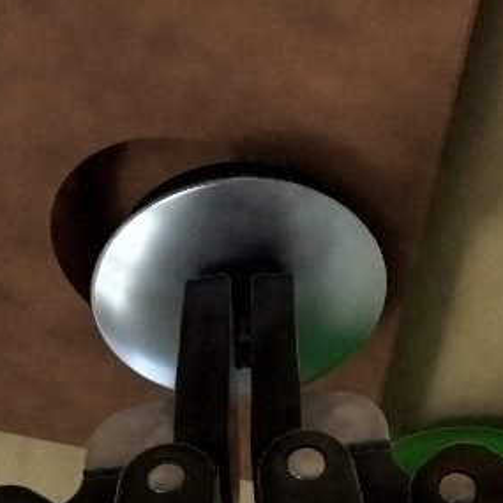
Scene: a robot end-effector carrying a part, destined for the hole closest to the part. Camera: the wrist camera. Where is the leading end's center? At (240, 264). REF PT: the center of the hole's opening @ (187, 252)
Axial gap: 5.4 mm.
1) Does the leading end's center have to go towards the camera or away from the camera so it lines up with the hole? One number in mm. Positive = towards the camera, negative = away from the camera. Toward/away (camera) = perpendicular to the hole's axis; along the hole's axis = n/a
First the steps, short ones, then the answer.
Leading end at (240, 264), hole at (187, 252)
Gap along the axis ≈ 5.4 mm
Pushed straight in, it lands at (247, 244)
Its miss has a component of 26.7 px towards the camera
Scale that way ≈ 4.03 px/mm
Offset = 26.7 / 4.03 = 6.6 mm
Answer: -6.6

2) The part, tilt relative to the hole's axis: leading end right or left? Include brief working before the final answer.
Leading end at (240, 264)
20 mm back along its center line: (242, 345)
If it were straight, that would be at (214, 345)
The difference has a component of 26.7 px right
At about 6.11 px/mm, that's 26.7 / 6.11 = 4.4 mm
Its back end leans asin(4.4 / 20) = 13° that way, so its leading end points left
Answer: left

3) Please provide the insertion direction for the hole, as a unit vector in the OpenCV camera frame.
[0.10, -0.52, 0.85]

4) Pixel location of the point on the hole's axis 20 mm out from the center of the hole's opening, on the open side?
(156, 329)
